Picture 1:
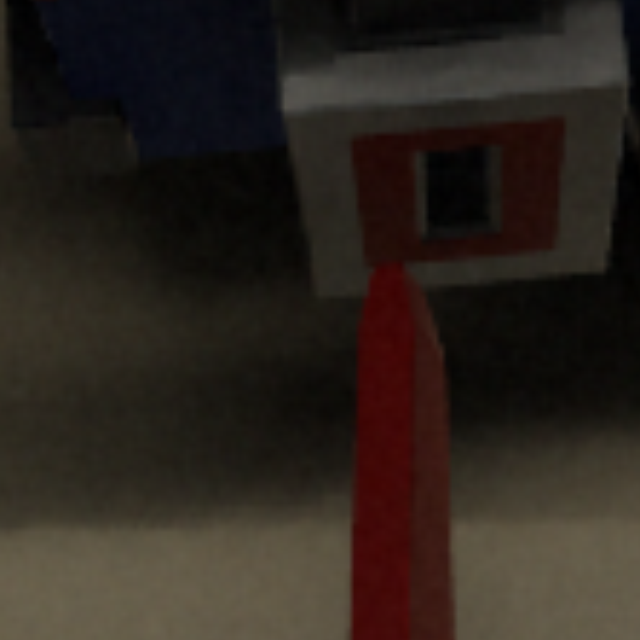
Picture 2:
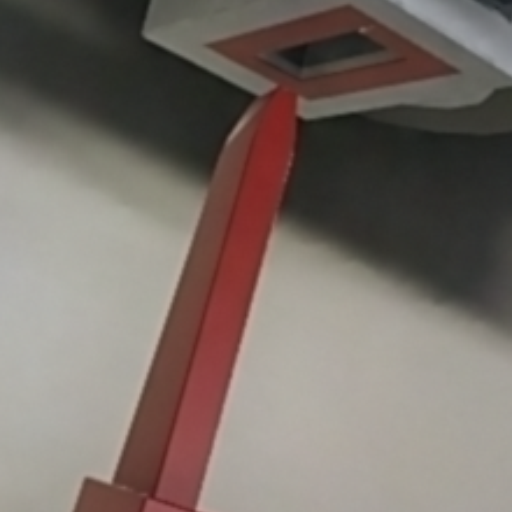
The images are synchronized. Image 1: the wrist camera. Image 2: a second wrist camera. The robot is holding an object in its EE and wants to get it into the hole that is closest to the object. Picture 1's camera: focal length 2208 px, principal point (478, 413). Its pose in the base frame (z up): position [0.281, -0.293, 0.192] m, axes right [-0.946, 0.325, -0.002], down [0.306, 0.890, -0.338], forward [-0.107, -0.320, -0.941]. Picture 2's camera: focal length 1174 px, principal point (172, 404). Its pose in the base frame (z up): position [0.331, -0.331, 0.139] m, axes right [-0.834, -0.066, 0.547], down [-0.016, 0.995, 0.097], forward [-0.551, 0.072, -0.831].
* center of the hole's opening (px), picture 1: (458, 195)
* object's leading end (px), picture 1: (399, 277)
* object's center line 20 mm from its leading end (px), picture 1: (407, 565)
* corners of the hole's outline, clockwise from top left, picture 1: (421, 155), (496, 149), (493, 231), (424, 237)
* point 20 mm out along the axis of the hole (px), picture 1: (487, 473)
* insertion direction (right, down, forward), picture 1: [-0.10, -0.94, 0.32]
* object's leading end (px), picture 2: (275, 96)
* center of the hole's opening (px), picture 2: (327, 56)
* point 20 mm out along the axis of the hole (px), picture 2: (270, 266)
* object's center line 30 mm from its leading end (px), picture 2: (169, 417)
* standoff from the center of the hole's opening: 5.8 mm
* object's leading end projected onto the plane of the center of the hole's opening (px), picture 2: (292, 35)
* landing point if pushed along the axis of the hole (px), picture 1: (392, 199)

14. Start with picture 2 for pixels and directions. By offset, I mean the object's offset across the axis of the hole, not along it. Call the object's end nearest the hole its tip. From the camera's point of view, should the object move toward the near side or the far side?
Toward the far side.

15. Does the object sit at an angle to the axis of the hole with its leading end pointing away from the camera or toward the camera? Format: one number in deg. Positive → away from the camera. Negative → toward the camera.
1.9

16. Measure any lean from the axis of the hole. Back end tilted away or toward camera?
toward

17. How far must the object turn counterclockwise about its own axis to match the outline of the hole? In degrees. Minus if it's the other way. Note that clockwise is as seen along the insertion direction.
-15.6

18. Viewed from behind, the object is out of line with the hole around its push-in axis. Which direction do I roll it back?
Clockwise

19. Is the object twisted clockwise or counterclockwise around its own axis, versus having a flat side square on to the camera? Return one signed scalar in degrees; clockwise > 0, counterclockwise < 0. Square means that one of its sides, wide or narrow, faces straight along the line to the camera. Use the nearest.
18.5

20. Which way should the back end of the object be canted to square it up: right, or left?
It should be canted right.

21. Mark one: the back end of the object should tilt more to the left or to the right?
right

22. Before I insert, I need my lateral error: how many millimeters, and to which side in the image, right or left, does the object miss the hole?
3.6 mm, left

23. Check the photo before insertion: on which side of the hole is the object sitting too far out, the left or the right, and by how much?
The left, 3.6 mm
